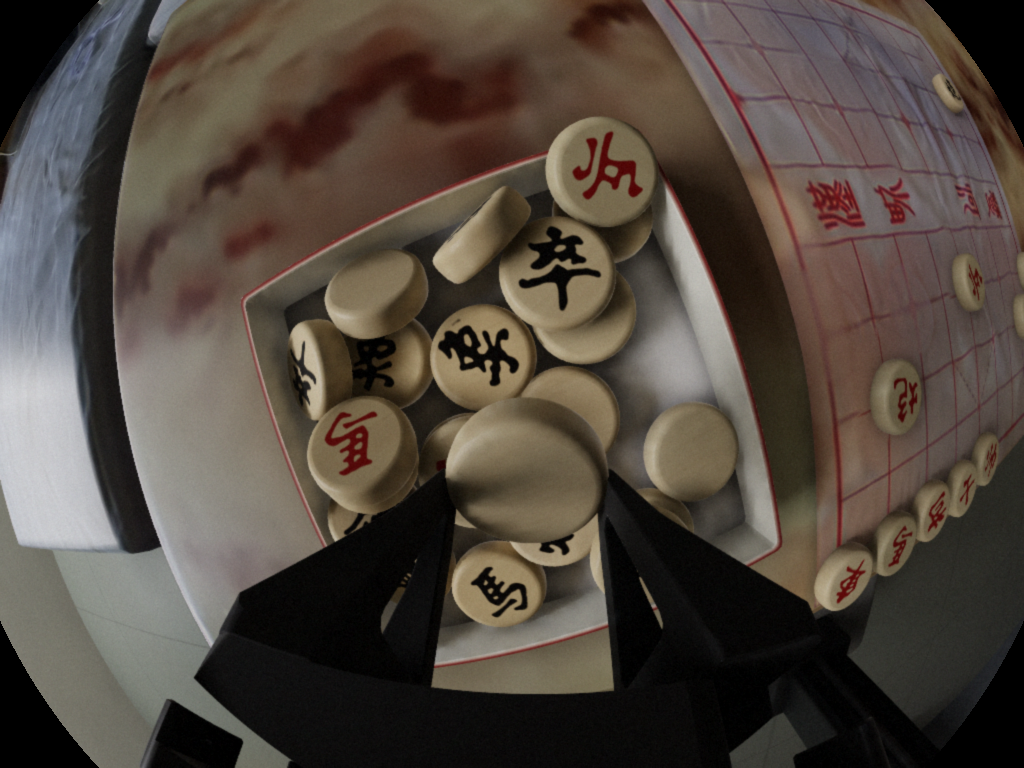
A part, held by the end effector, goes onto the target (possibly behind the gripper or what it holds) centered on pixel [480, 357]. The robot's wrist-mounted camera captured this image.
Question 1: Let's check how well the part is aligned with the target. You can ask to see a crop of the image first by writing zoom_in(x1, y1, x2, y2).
zoom_in(290, 140, 740, 590)
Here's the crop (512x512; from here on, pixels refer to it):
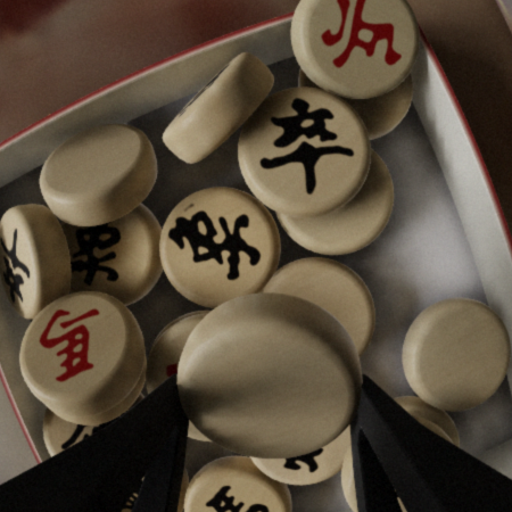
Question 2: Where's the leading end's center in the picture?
[271, 363]
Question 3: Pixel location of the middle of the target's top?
[217, 247]
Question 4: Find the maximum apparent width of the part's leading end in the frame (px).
164 px
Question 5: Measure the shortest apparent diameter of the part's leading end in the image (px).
131 px
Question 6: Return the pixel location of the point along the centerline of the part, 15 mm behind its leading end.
[267, 400]
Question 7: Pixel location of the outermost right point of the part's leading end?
[353, 364]
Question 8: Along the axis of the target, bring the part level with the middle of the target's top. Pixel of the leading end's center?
[274, 334]
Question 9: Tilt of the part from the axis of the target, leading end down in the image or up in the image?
up
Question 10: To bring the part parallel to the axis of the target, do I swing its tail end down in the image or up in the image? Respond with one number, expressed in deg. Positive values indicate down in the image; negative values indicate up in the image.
-23
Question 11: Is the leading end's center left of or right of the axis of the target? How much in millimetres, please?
right, 21 mm
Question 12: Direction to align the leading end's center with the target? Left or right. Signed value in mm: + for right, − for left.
-21
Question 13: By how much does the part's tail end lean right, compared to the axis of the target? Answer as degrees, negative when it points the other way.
-2
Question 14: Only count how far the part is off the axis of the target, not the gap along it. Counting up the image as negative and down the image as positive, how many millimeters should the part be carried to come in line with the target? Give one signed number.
-32 mm
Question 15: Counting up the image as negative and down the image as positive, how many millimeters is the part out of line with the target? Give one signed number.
+32 mm
